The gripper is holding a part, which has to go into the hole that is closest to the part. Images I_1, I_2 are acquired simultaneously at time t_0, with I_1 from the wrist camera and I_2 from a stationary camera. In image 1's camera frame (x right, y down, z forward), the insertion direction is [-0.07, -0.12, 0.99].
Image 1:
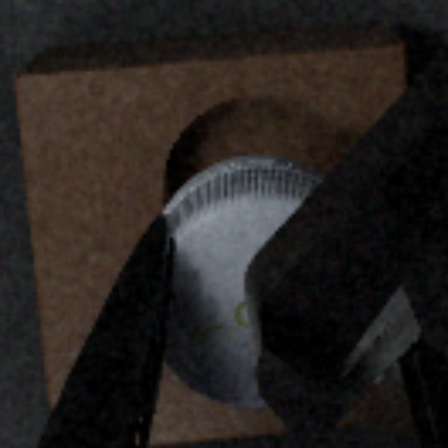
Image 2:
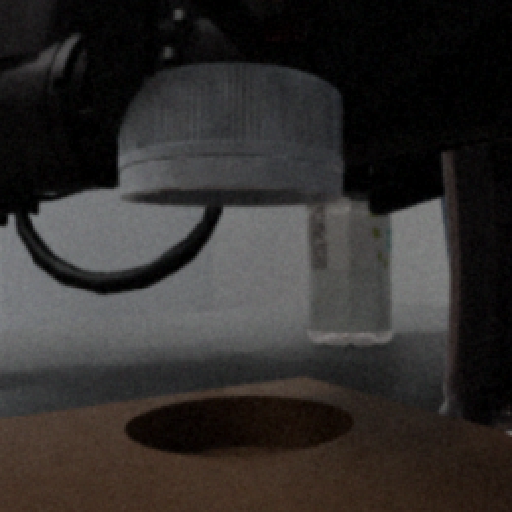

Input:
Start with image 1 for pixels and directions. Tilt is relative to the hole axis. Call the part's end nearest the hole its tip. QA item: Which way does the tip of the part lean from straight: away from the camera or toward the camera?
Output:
The tip leans 4° toward the camera.
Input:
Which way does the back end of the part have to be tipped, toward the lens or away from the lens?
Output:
Toward the lens
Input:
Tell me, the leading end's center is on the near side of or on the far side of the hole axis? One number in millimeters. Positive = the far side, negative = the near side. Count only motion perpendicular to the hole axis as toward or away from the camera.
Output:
0.2
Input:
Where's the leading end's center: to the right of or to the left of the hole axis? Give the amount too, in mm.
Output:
left, 0.3 mm
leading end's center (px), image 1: (259, 255)
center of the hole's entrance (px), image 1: (257, 188)
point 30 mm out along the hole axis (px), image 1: (260, 251)
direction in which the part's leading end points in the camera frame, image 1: [-0.08, -0.18, 0.98]
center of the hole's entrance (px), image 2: (239, 420)
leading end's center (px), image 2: (230, 198)
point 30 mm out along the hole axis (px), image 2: (232, 206)
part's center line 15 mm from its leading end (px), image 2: (231, 94)
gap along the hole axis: 31.1 mm
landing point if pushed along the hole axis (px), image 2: (238, 420)
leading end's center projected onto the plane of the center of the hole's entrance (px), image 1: (256, 189)
